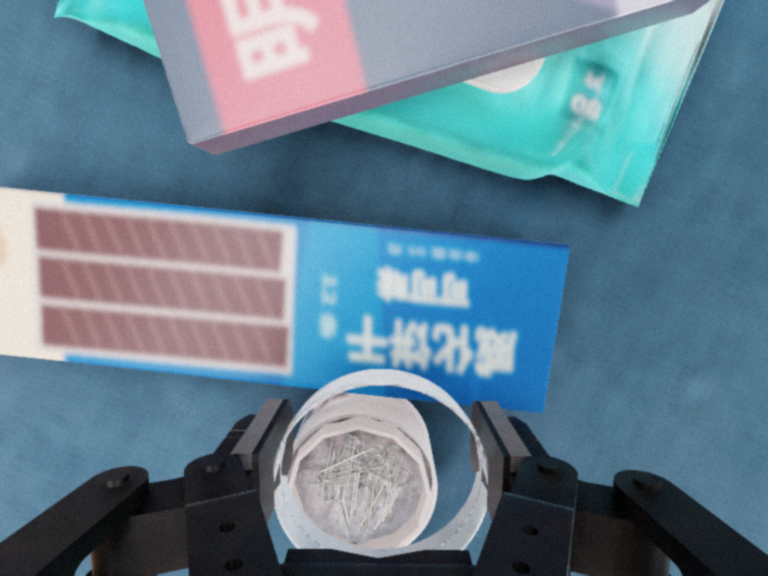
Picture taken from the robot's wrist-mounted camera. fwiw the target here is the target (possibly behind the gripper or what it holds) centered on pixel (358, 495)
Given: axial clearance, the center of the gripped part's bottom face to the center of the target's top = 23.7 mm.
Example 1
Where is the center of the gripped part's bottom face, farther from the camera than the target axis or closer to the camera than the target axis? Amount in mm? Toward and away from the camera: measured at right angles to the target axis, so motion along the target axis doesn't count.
Closer, 25.0 mm
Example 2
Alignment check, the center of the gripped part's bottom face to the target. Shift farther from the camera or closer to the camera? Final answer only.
Farther
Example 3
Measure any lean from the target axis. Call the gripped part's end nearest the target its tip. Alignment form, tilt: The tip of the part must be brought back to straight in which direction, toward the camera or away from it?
The tip must be brought back 2° away from the camera.
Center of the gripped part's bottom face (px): (381, 461)
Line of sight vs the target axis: 31°
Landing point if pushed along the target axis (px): (381, 428)
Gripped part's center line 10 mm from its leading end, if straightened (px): (380, 479)
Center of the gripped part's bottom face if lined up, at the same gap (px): (354, 539)
